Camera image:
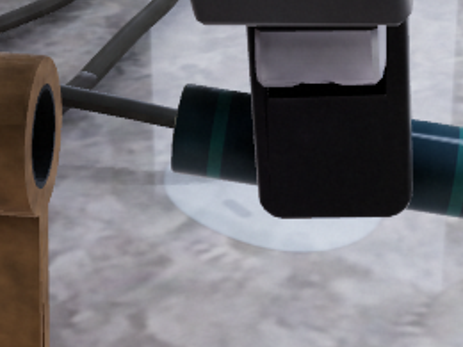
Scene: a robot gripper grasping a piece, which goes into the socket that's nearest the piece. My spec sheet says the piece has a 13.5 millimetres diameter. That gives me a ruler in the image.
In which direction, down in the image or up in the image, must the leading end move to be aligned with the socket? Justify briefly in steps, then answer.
Leading end at (175, 127), socket at (43, 136)
Gap along the axis ≈ 20.4 mm
Pushed straight in, it lands at (41, 118)
Its miss has a component of 17.4 px up in the image
Scale that way ≈ 6.61 px/mm
Offset = 17.4 / 6.61 = 2.6 mm
=> down
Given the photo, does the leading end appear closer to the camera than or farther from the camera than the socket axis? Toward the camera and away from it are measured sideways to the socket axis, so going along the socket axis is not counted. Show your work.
Leading end at (175, 127), socket at (43, 136)
Gap along the axis ≈ 20.4 mm
Pushed straight in, it lands at (41, 118)
Its miss has a component of 3.1 px closer to the camera
Scale that way ≈ 1.48 px/mm
Offset = 3.1 / 1.48 = 2.1 mm
=> closer
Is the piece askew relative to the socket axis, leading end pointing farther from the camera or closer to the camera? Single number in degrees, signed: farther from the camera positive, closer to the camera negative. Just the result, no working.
-5
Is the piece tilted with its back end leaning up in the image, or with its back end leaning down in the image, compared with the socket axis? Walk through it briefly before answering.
Leading end at (175, 127)
30 mm back along its center line: (373, 158)
If it were straight, that would be at (375, 140)
The difference has a component of 18.8 px down in the image
At about 6.71 px/mm, that's 18.8 / 6.71 = 2.8 mm
Its back end leans asin(2.8 / 30) = 5° that way, so its leading end points up in the image
=> down
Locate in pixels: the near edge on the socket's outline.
(32, 135)
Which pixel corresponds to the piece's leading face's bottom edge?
(168, 172)
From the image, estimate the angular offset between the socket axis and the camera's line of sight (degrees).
77
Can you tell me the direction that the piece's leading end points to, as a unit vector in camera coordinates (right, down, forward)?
[-0.99, -0.16, 0.00]
